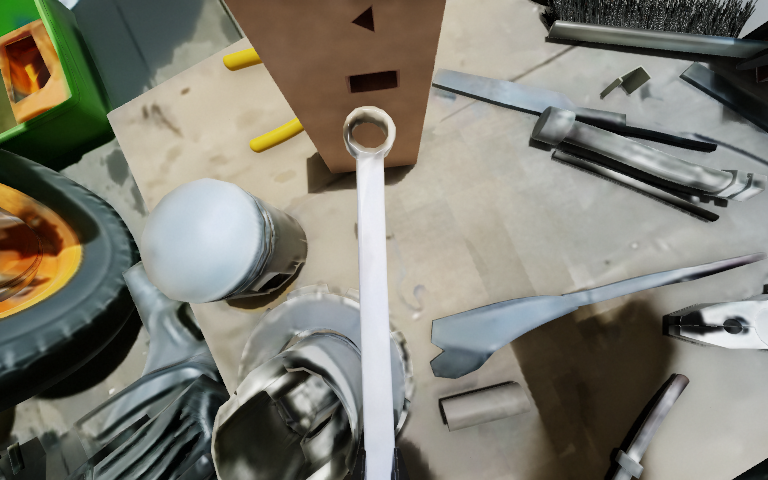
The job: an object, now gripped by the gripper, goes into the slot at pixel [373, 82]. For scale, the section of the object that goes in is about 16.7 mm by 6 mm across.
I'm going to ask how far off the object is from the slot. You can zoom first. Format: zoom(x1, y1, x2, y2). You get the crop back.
zoom(170, 0, 570, 400)
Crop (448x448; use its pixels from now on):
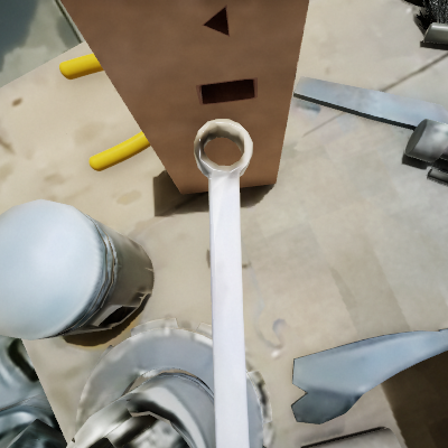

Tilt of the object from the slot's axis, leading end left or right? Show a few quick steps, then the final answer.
Leading end at (222, 124)
50 mm back along its center line: (227, 295)
If it were straight, that would be at (239, 294)
The difference has a component of 12.3 px left
At about 3.69 px/mm, that's 12.3 / 3.69 = 3.3 mm
Its rear end leans asin(3.3 / 50) = 4° that way, so its leading end points right
Final answer: Right

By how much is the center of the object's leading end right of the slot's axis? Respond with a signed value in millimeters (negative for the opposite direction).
-2.6

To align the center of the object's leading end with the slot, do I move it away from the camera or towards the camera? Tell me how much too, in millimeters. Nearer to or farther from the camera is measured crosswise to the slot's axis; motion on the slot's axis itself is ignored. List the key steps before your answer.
Leading end at (222, 124), slot at (227, 92)
Gap along the axis ≈ 22.5 mm
Pushed straight in, it lands at (216, 57)
Its miss has a component of 35.3 px towards the camera
Scale that way ≈ 2.57 px/mm
Offset = 35.3 / 2.57 = 13.7 mm
Final answer: Away, 13.7 mm

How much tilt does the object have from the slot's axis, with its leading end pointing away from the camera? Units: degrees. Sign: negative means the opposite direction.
-3

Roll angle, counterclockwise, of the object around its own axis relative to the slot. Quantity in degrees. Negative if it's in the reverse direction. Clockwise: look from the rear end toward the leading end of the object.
-11

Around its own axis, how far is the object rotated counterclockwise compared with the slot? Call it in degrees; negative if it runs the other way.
-11

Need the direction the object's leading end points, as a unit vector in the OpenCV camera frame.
[-0.03, -1.00, 0.09]

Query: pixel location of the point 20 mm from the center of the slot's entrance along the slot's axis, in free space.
(233, 143)
